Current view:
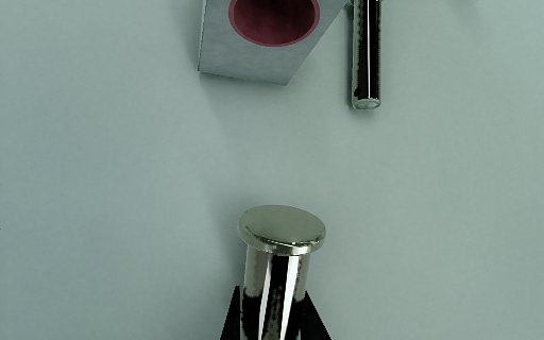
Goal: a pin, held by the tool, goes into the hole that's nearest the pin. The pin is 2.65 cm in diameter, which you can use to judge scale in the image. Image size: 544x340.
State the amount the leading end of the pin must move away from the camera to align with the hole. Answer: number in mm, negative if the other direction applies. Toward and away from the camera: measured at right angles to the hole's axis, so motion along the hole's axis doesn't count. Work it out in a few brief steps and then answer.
Leading end at (282, 220), hole at (274, 18)
Gap along the axis ≈ 66.3 mm
Pushed straight in, it lands at (283, 27)
Its miss has a component of 9.6 px away from the camera
Scale that way ≈ 2.1 px/mm
Offset = 9.6 / 2.1 = 4.6 mm
Final answer: -4.6

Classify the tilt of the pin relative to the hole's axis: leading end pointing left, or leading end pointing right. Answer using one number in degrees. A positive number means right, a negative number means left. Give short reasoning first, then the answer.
Leading end at (282, 220)
30 mm back along its center line: (272, 304)
If it were straight, that would be at (282, 331)
The difference has a component of 10.2 px left
At about 3.33 px/mm, that's 10.2 / 3.33 = 3.1 mm
Its rear end leans asin(3.1 / 30) = 6° that way, so its leading end points right
Final answer: +6

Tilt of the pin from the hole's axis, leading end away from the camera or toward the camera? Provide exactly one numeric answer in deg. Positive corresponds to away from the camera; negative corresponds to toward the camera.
-28

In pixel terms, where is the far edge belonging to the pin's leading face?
(284, 204)

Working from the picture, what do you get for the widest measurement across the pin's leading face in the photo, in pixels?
90 px

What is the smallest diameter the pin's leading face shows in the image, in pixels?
39 px

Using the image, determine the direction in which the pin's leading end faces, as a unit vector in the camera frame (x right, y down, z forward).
[0.10, -0.96, -0.26]

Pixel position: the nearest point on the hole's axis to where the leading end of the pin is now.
(272, 219)
